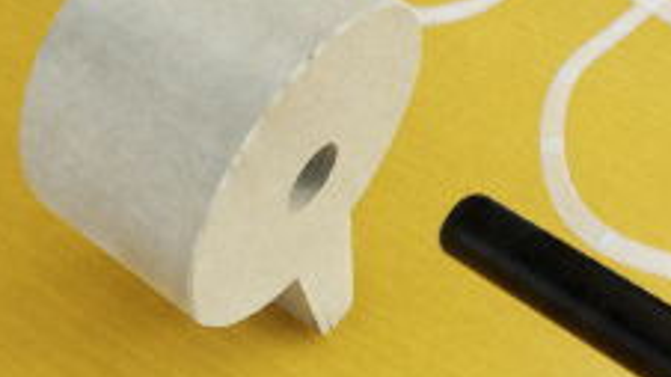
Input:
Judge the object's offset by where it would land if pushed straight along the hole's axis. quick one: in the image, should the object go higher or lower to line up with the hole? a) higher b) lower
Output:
b
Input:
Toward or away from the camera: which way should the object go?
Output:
Away from the camera
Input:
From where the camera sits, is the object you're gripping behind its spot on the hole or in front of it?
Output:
In front
